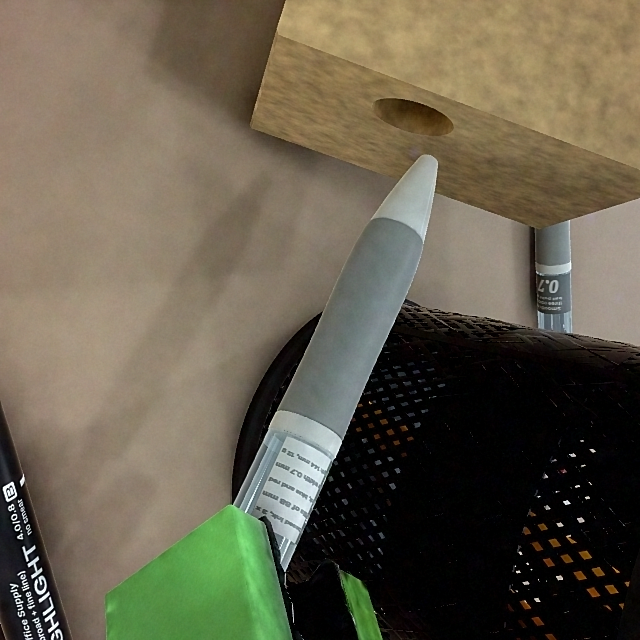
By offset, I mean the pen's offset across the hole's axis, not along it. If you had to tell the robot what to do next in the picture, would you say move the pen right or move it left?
I'd say move it left.

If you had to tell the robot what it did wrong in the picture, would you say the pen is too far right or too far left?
I'd say it's too far right.

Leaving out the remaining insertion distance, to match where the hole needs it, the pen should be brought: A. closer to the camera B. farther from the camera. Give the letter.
A

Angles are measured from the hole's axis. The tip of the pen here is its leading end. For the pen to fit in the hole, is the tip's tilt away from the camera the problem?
Yes

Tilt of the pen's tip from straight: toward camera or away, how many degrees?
Away, 16.5°

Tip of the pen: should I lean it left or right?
Left.

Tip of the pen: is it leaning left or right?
Right.
